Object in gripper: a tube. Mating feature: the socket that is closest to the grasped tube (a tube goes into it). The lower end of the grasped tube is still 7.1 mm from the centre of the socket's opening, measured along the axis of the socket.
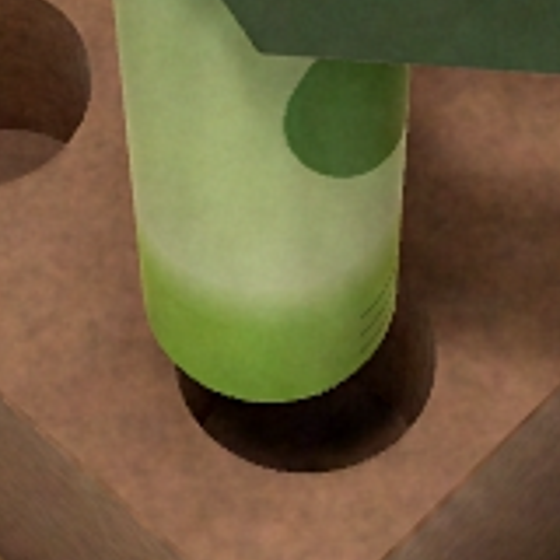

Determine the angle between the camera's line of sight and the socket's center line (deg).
27 deg
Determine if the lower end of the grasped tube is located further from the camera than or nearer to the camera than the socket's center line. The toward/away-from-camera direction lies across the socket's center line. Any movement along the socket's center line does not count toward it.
further
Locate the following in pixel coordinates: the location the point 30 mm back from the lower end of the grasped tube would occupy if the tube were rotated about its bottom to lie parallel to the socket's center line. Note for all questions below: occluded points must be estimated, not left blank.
(259, 84)
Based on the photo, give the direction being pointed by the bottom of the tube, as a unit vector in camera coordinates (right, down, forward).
[0.15, 0.43, 0.89]
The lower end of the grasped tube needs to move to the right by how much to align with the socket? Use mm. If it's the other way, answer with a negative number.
2.6
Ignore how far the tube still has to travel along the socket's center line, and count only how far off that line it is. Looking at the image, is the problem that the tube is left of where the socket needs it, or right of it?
It's left of it.
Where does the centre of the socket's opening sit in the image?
(304, 351)
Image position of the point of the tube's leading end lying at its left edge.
(144, 302)
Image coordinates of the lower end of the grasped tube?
(268, 298)
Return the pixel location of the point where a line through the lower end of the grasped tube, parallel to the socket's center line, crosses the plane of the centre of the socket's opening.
(270, 340)
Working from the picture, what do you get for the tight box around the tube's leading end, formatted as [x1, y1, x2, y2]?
[147, 193, 392, 408]
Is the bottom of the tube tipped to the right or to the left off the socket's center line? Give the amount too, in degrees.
left, 1 deg
